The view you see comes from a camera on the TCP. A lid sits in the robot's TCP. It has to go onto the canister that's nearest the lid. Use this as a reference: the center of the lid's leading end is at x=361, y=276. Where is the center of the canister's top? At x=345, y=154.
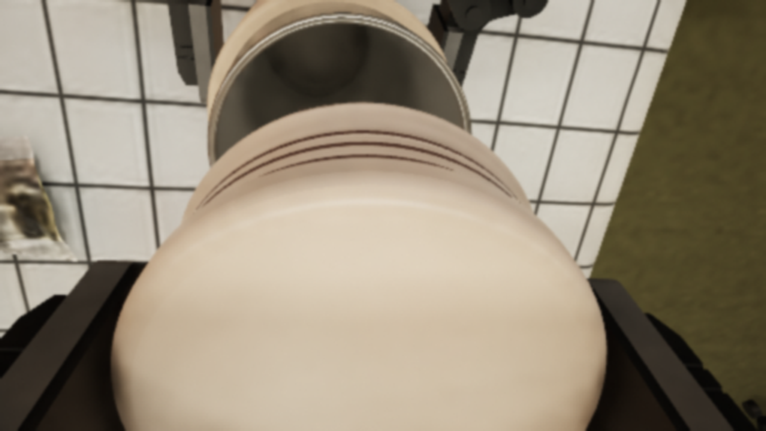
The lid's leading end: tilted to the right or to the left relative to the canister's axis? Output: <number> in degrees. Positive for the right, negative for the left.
6
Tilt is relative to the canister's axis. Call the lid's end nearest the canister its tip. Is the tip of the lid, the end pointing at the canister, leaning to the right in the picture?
Yes
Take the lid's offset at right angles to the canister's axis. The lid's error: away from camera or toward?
Away from the camera.
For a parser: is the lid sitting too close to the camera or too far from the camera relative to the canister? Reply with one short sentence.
It is too far from the camera.
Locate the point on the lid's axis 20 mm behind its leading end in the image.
x=364, y=354
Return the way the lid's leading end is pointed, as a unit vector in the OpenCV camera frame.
[-0.05, -0.47, 0.88]
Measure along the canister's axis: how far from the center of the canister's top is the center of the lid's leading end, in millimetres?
25.7 mm
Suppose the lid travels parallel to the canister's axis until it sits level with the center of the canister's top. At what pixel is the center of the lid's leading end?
x=348, y=212
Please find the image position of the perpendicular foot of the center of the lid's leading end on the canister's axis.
x=359, y=207
